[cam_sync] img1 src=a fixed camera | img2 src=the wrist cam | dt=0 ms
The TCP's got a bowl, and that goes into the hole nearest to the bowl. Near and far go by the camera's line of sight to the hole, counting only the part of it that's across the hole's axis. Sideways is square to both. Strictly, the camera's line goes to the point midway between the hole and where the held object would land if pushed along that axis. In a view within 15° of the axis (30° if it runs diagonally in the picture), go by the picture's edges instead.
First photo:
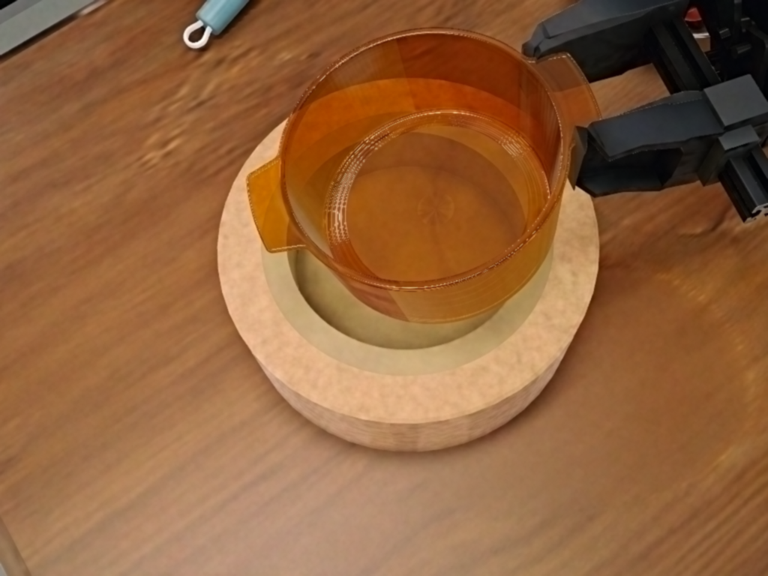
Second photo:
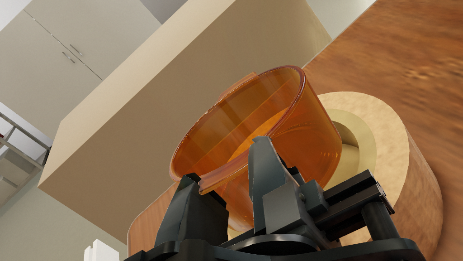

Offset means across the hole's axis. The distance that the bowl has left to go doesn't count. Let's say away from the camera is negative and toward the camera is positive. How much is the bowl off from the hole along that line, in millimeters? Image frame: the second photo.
+8.8 mm
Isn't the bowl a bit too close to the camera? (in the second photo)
Yes
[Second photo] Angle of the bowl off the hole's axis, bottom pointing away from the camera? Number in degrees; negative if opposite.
-7
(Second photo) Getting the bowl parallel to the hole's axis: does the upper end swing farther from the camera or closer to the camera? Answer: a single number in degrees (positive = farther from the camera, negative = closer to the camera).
-7
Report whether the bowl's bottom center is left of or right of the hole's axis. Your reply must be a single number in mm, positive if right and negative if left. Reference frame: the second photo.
-5.6
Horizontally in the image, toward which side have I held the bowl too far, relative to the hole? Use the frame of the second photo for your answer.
The left.
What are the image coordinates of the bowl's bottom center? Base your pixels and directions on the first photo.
[436, 211]
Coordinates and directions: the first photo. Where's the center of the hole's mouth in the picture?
[406, 234]
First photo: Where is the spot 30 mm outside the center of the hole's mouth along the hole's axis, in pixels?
[403, 192]
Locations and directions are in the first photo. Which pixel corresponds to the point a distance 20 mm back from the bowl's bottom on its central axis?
[428, 183]
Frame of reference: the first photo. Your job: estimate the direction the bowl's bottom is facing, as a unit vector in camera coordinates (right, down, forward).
[0.19, 0.34, 0.92]
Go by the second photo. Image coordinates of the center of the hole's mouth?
[291, 173]
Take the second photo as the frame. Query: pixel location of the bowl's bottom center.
[276, 173]
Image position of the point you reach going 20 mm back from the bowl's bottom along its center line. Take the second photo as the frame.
[255, 147]
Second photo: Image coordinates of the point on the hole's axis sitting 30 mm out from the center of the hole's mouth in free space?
[261, 142]
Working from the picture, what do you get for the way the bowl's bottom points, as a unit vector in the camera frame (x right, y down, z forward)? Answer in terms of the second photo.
[0.60, 0.72, 0.35]
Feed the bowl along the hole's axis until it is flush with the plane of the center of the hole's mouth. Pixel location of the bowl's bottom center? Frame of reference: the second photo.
[291, 188]
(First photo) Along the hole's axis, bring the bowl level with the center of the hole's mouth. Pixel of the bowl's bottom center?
[436, 231]
